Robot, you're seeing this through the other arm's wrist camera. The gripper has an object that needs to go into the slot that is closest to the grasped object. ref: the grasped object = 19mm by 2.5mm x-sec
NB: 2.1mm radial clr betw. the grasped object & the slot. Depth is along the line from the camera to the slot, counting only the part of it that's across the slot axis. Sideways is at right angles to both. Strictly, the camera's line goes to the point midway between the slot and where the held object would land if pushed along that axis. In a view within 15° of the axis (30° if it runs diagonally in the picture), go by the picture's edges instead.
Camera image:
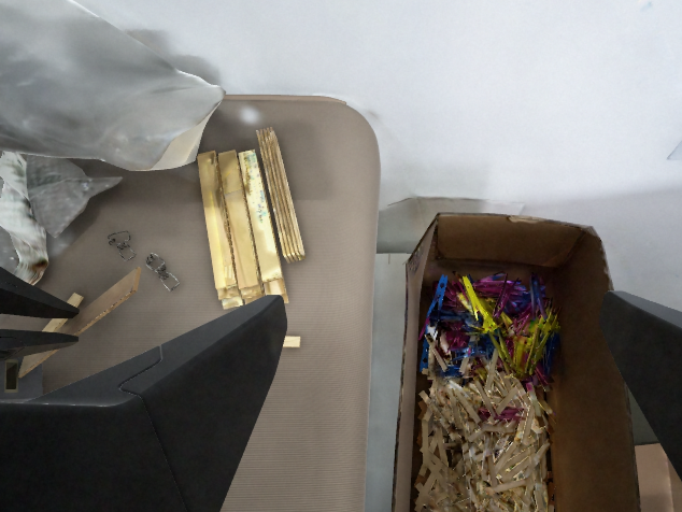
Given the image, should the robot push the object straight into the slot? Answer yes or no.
No. Swing the object's rear end 6.8 degrees away from the camera, pivoting on its leading end. Roll it 11.6 degrees counterclockwise, as seen from its rear end. Shift the object 4.8 mm towards the camera. Then guide it straight in.
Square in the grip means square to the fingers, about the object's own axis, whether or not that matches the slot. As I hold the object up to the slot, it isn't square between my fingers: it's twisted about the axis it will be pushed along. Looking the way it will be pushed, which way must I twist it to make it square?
Counterclockwise
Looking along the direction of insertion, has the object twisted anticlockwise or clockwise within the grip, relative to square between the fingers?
clockwise
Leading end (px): (22, 366)
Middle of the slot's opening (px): (11, 375)
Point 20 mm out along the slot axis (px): (25, 365)
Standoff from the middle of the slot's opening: 9.5 mm
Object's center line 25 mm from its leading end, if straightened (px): (40, 354)
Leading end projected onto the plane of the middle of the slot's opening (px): (16, 371)
